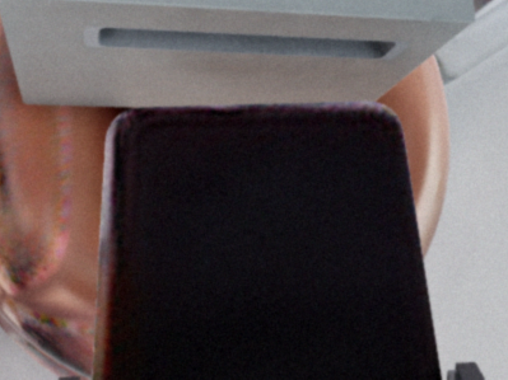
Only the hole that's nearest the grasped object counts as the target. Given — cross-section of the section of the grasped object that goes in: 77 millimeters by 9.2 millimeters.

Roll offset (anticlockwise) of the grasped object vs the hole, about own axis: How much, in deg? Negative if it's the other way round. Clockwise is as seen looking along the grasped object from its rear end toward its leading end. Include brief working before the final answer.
Across its leading end, its midline runs from [124, 113] to [380, 105]
Matched to the hole, that would run from [123, 101] to [374, 117]
So it's rolled about 11° anticlockwise
=> 11
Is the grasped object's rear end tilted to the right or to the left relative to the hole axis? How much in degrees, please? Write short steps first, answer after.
Leading end at [253, 109]
50 mm back along its center line: [262, 291]
If it were straight, that would be at [258, 300]
The difference has a component of 3.3 px to the right
At about 4.11 px/mm, that's 3.3 / 4.11 = 0.8 mm
Its rear end leans asin(0.8 / 50) = 1° that way, so its leading end points to the left
=> right, 1°
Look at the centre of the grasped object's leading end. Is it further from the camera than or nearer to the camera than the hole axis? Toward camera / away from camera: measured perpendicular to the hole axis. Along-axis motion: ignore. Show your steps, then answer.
Leading end at [253, 109], hole at [250, 44]
Gap along the axis ≈ 19.6 mm
Pushed straight in, it lands at [250, 40]
Its miss has a component of 3.4 px nearer to the camera
Scale that way ≈ 1.3 px/mm
Offset = 3.4 / 1.3 = 2.6 mm
=> nearer
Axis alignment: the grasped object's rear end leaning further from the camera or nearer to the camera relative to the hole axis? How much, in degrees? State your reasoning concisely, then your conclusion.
If it were straight, the grasped object would be seen about 74° from end-on
It's seen about 59° from end-on
Its rear end leans 74 - 59 = 15° nearer to the camera, so its leading end points further from the camera
=> nearer, 15°
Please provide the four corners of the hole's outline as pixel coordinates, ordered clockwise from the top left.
[98, 27], [399, 42], [380, 59], [98, 46]
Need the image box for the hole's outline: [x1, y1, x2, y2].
[98, 27, 399, 59]
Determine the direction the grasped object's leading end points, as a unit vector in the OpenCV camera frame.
[-0.05, -0.87, 0.48]
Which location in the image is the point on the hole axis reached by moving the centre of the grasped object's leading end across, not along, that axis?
[252, 112]
